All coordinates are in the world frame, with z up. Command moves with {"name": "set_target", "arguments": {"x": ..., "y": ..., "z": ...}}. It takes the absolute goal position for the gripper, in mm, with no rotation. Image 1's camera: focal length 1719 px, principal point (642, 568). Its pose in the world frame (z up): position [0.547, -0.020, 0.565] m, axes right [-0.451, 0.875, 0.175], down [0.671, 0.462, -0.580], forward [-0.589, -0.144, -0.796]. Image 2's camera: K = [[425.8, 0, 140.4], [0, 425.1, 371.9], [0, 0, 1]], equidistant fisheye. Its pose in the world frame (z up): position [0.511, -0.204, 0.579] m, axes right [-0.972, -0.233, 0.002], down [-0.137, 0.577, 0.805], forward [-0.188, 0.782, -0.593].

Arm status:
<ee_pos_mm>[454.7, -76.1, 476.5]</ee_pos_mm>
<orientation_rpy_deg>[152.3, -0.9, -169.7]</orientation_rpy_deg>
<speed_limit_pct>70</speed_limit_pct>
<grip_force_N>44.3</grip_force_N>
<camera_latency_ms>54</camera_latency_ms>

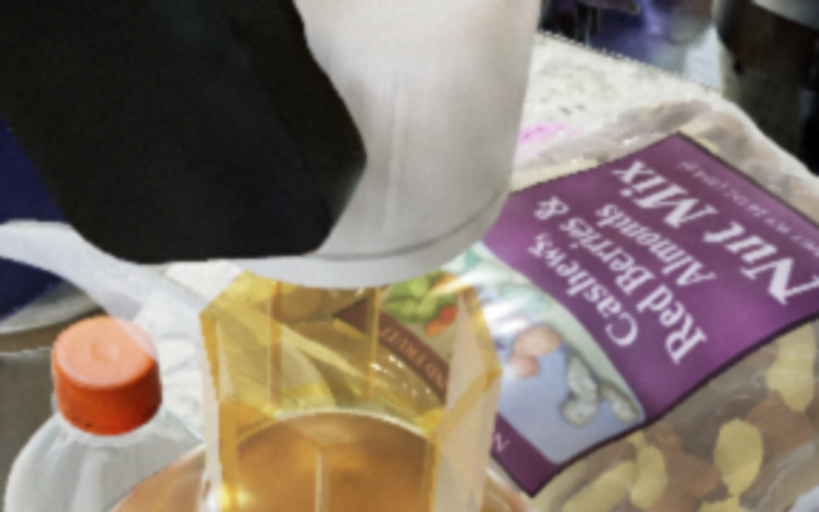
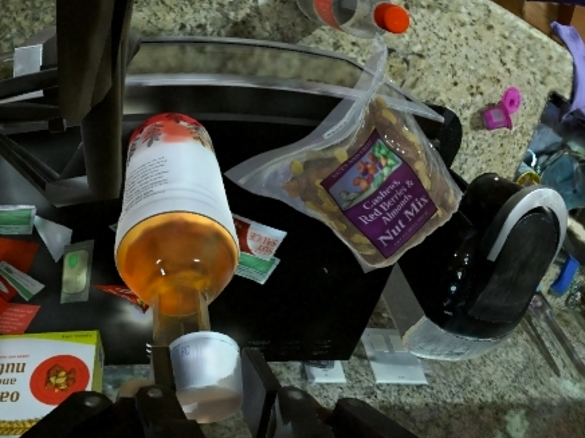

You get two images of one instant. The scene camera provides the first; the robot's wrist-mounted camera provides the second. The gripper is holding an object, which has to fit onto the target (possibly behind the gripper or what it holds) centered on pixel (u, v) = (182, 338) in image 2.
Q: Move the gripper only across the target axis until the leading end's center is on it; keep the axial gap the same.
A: {"name": "set_target", "arguments": {"x": 460.5, "y": -69.2, "z": 476.5}}
